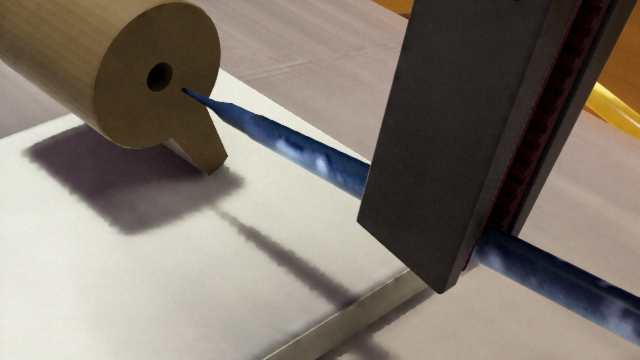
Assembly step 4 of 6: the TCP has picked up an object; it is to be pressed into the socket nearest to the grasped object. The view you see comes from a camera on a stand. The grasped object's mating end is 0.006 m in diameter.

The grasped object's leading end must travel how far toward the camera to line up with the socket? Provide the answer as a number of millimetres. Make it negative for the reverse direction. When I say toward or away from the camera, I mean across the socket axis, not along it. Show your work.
Leading end at (182, 89), socket at (159, 77)
Gap along the axis ≈ 1.9 mm
Pushed straight in, it lands at (177, 86)
Its miss has a component of 20.1 px away from the camera
Scale that way ≈ 2.97 px/mm
Offset = 20.1 / 2.97 = 6.8 mm
Answer: 6.8
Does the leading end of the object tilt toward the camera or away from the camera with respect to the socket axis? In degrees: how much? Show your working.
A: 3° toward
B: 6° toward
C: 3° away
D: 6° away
If it were straight, the object would be seen about 47° from end-on
It's seen about 44° from end-on
Its back end leans 47 - 44 = 3° toward the camera, so its leading end points away from the camera
Answer: C
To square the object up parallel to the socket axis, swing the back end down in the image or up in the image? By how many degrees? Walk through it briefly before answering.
Leading end at (182, 89)
50 mm back along its center line: (331, 164)
If it were straight, that would be at (330, 183)
The difference has a component of 16.5 px up in the image
At about 4.75 px/mm, that's 16.5 / 4.75 = 3.5 mm
Its back end leans asin(3.5 / 50) = 4° that way, so its leading end points down in the image
Answer: down, 4°
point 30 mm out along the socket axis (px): (244, 131)
